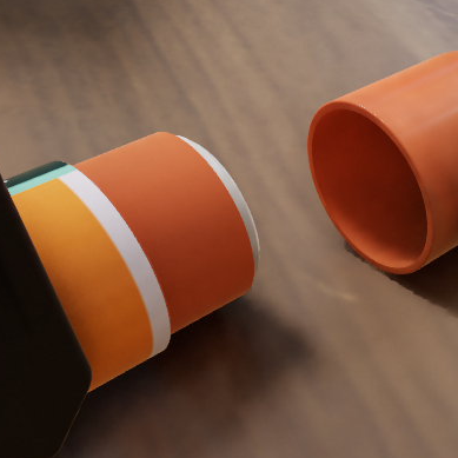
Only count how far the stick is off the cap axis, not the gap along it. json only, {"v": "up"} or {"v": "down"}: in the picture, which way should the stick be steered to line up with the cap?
{"v": "down"}
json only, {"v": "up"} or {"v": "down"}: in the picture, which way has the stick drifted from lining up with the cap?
{"v": "up"}
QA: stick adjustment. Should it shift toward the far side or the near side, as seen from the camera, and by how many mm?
Near side, 9.1 mm
